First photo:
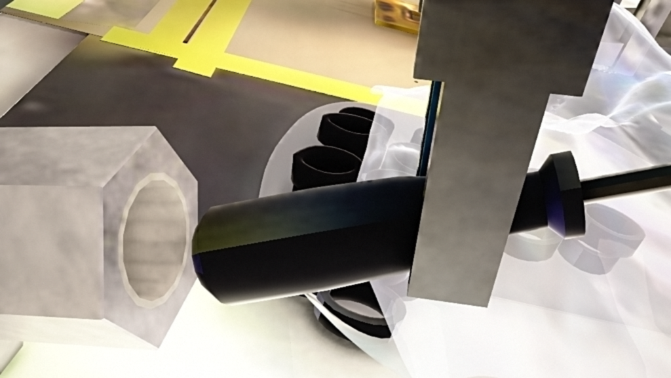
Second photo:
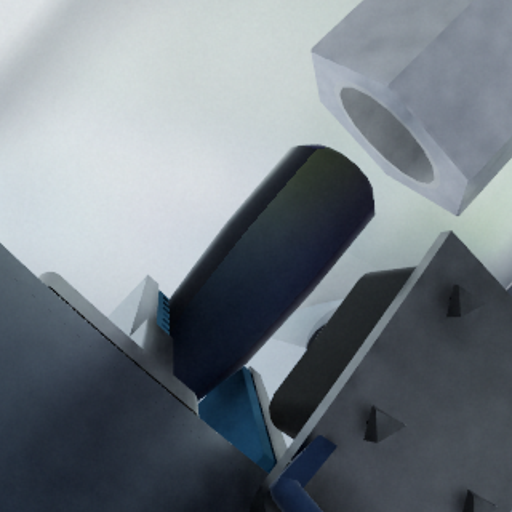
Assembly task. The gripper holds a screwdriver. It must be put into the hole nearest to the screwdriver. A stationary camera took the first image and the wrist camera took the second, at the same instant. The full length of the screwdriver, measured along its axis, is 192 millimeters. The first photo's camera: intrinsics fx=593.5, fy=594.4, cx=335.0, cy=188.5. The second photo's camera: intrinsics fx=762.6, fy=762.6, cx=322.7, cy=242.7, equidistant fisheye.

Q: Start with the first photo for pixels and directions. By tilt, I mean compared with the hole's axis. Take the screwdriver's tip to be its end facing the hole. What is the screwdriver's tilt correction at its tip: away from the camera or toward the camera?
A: The tip needs 7° toward the camera.
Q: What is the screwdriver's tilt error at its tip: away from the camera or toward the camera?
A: The tip is off by 7° away from the camera.
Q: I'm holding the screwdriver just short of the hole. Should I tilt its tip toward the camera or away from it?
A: Toward the camera.
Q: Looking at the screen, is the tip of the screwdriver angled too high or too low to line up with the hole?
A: Too low
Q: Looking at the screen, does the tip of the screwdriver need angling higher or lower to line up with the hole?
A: Higher
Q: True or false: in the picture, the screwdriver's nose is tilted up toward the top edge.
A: False
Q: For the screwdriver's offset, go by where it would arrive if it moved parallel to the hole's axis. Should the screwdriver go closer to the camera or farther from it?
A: Closer
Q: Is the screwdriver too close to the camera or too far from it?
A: Too far
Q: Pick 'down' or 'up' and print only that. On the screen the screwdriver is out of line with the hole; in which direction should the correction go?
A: up
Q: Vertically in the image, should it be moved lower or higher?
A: Higher
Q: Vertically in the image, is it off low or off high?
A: Low
